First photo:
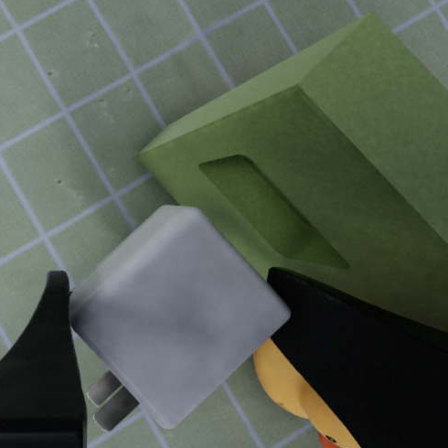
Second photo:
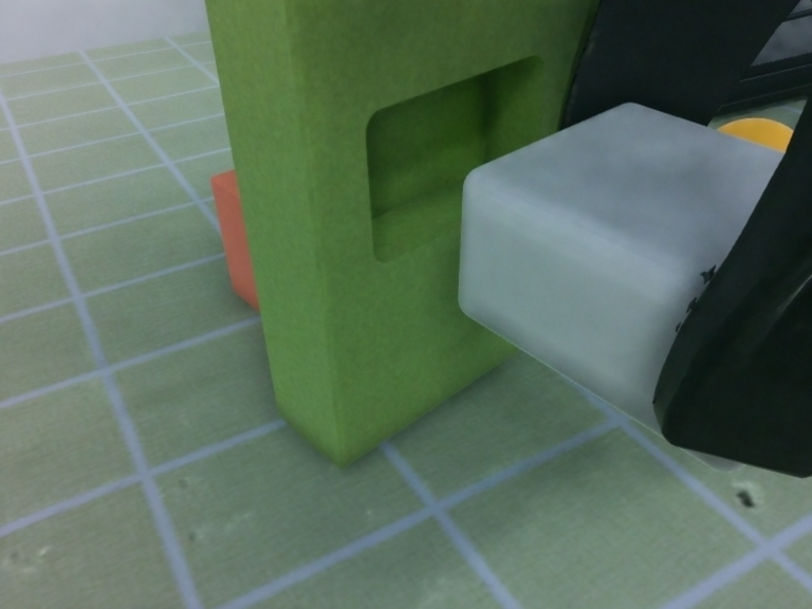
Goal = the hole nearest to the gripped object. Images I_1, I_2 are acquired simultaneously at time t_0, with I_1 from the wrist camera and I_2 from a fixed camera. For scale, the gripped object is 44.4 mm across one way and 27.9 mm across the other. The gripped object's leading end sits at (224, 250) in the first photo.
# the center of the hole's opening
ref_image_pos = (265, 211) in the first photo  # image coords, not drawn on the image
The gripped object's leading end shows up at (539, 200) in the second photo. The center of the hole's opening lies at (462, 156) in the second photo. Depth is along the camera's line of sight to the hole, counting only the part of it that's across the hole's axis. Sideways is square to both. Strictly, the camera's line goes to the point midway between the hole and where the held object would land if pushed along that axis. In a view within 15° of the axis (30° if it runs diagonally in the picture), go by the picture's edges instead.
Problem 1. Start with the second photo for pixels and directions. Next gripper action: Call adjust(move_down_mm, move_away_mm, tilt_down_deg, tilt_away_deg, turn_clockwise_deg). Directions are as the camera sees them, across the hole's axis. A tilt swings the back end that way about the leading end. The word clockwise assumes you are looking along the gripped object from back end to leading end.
adjust(-2.2, -3.4, -2, -1, 0)
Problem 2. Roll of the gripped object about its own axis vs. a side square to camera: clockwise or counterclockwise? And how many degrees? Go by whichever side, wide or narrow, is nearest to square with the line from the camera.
34 deg counterclockwise
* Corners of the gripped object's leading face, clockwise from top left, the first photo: (166, 202), (199, 203), (298, 311), (245, 288)
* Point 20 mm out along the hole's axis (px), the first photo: (222, 253)
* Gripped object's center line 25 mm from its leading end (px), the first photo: (169, 302)
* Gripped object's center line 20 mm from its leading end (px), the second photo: (634, 244)
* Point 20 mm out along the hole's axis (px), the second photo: (546, 189)
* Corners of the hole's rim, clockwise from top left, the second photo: (363, 114), (545, 50), (535, 188), (374, 269)
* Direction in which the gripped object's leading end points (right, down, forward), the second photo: [-0.67, -0.44, 0.60]
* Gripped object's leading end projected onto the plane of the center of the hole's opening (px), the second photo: (468, 172)
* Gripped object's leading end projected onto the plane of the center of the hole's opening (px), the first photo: (261, 214)
